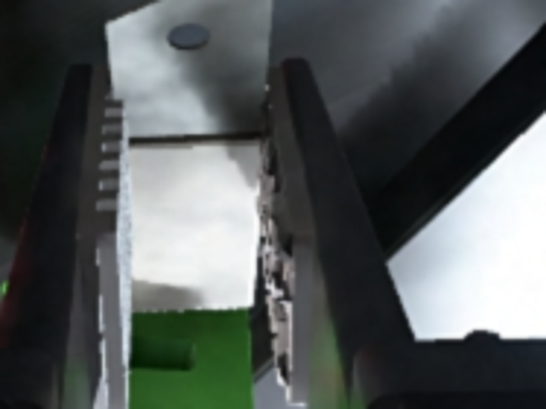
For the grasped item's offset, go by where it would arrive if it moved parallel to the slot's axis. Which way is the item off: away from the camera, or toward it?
away
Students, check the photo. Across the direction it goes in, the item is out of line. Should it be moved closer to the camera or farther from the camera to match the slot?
Closer
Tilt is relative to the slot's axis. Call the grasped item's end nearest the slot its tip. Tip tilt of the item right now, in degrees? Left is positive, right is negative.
-5°
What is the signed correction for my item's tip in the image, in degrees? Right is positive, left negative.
-5°
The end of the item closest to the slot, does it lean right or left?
It leans right.
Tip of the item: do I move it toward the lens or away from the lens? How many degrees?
Toward the lens, 6°
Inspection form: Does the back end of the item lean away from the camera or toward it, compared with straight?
The back end leans 6° toward the camera.
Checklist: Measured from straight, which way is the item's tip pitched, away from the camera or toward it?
The tip is pitched 6° away from the camera.
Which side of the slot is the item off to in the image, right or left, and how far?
Right, 8.2 mm
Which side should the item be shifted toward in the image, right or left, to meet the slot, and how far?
Left, 8.2 mm
